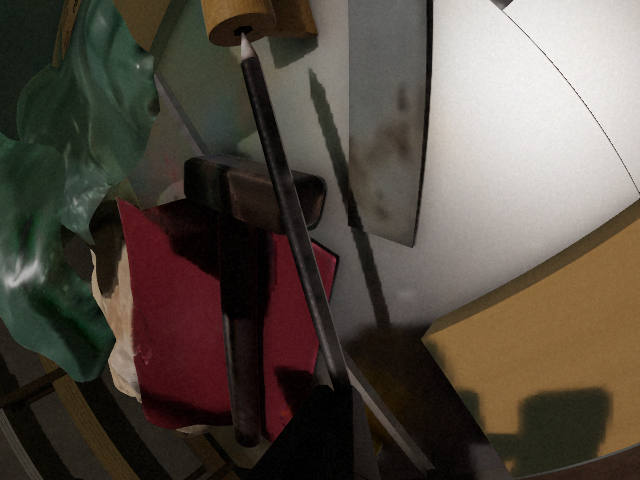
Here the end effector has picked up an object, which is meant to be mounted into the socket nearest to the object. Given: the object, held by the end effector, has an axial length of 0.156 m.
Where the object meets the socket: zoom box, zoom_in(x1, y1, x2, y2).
zoom_in(170, 0, 310, 140)
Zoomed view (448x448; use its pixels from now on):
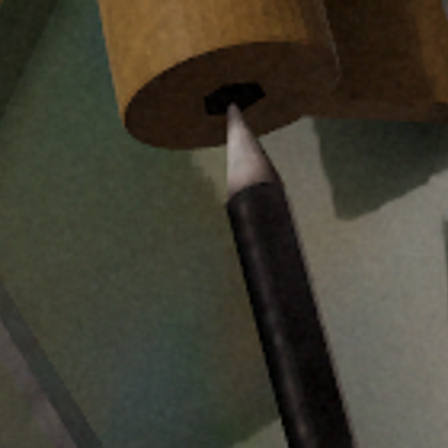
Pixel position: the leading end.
(232, 105)
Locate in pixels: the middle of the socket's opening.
(231, 98)
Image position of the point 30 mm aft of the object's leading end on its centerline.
(294, 340)
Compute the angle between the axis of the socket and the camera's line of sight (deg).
62°
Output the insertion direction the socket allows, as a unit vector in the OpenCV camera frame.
[-0.25, -0.95, -0.19]
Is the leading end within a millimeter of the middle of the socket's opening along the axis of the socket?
no
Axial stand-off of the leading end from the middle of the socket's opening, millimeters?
5.9 mm
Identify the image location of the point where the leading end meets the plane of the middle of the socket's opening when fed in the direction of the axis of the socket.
(222, 63)
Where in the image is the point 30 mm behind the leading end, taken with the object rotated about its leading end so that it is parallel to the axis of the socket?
(292, 346)
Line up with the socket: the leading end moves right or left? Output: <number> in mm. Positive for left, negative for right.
-0.1
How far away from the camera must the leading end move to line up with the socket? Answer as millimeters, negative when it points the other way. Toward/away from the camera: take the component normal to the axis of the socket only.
9.4
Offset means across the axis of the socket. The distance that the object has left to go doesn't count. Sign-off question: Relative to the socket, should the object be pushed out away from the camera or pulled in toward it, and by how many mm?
Out away from the camera, 9.4 mm
